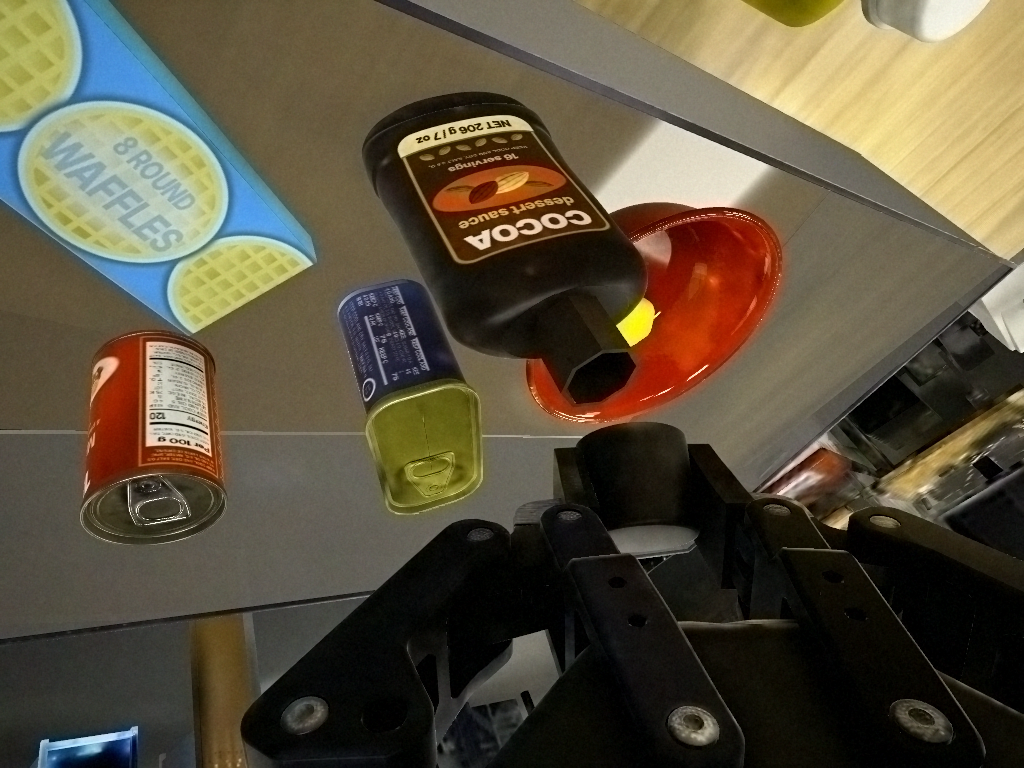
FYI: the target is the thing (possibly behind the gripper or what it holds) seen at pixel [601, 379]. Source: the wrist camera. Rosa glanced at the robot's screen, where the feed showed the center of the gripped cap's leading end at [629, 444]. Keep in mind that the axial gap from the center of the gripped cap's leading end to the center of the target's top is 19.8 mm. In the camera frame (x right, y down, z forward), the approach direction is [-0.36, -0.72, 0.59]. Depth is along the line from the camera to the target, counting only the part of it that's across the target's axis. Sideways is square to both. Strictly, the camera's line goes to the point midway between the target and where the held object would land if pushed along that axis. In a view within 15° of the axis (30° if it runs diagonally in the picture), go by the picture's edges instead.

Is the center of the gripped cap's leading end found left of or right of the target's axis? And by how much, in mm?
left, 2.7 mm
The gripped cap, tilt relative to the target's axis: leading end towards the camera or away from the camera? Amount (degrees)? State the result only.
towards, 2°
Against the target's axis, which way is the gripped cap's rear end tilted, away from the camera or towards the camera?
away
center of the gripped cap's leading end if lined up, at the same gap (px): [634, 432]
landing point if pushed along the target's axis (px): [597, 391]
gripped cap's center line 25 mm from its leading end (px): [640, 534]
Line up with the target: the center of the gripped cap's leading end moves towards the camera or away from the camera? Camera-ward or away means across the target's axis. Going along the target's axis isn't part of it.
towards
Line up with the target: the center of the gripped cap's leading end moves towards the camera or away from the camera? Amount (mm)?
towards, 4.9 mm
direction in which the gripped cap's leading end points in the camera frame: [-0.02, -0.88, 0.48]
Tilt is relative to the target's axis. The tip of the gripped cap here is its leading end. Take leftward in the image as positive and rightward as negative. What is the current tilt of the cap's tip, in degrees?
-22°
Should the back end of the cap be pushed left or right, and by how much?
Right, 22°
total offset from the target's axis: 5.6 mm
